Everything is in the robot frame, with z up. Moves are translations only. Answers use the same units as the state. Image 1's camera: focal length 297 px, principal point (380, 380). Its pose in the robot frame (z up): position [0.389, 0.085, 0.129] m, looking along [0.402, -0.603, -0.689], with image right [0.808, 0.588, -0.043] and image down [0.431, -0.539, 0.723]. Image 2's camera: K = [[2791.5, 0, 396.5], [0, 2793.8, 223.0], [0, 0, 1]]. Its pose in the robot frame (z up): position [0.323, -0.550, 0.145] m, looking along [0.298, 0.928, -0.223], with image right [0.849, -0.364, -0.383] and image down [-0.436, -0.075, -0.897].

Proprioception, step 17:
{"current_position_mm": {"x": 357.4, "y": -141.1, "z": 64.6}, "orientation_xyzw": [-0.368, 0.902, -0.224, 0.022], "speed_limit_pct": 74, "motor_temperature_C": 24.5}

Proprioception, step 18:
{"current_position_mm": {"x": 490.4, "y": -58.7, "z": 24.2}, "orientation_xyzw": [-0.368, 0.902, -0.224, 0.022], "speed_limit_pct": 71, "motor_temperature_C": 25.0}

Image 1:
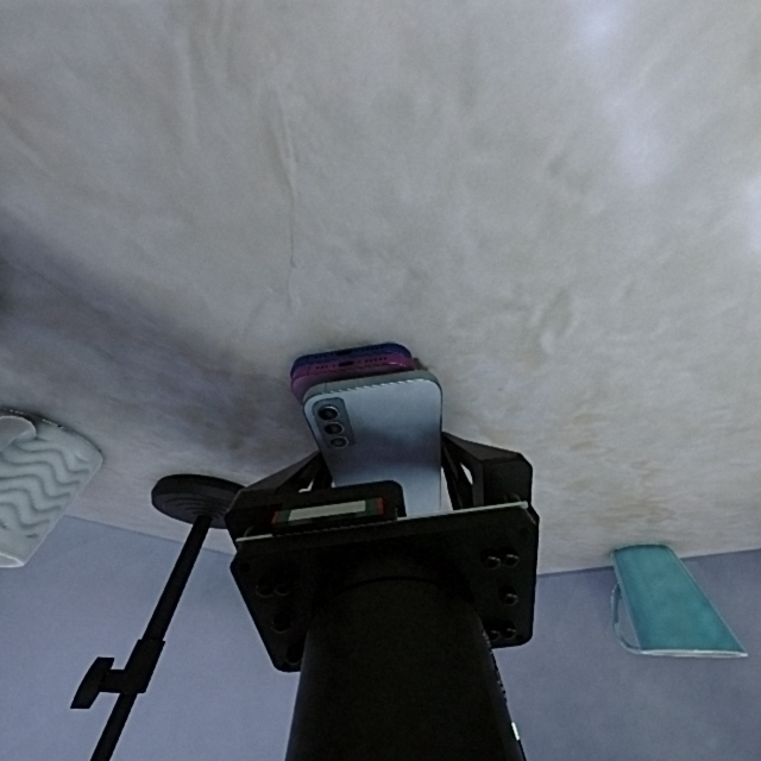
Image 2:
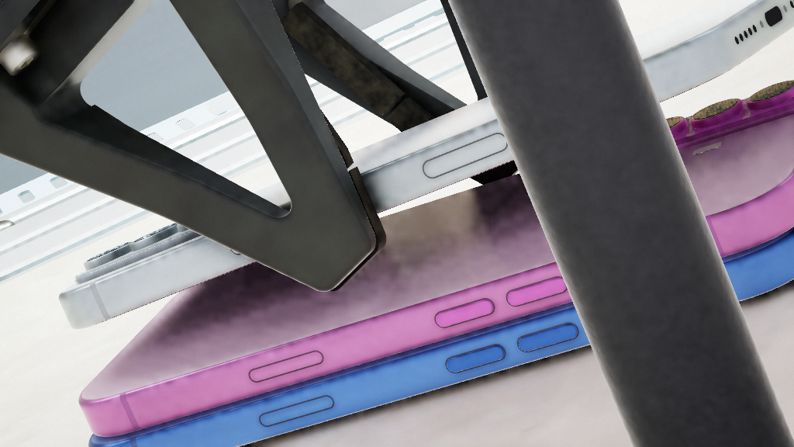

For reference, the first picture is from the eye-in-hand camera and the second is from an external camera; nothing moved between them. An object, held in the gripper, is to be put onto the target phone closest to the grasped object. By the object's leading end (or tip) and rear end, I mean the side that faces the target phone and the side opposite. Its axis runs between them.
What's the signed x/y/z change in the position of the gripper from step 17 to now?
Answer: {"x": 133.0, "y": 82.4, "z": -40.4}
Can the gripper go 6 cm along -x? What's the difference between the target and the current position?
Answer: {"x": -60.0, "y": 0.0, "z": 0.0}
